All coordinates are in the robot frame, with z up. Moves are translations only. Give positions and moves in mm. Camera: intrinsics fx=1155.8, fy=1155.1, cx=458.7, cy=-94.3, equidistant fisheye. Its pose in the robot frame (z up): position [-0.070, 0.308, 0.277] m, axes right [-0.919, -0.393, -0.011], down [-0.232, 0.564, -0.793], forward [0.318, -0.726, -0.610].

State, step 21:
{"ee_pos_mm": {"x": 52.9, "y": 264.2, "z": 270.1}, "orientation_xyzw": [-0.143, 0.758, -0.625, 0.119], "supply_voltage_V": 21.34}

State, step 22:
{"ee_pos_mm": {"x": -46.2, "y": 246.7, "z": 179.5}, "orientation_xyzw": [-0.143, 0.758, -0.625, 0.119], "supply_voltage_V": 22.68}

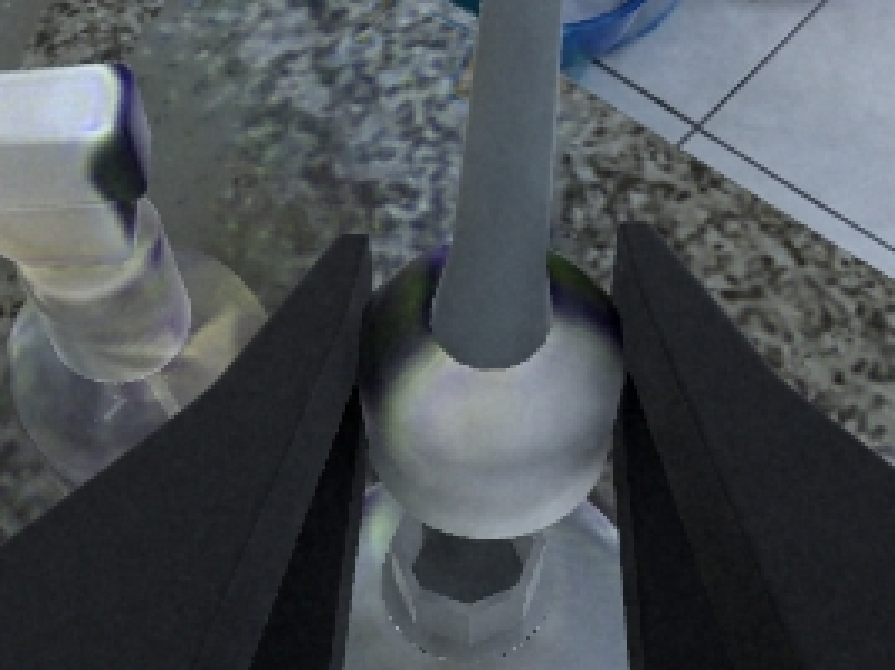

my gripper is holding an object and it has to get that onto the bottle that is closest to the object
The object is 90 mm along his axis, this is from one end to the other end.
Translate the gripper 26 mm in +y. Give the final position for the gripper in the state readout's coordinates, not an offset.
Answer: {"x": -46.2, "y": 272.7, "z": 179.5}
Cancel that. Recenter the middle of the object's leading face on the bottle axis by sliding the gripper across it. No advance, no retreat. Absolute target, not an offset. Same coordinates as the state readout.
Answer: {"x": -43.8, "y": 247.5, "z": 179.5}
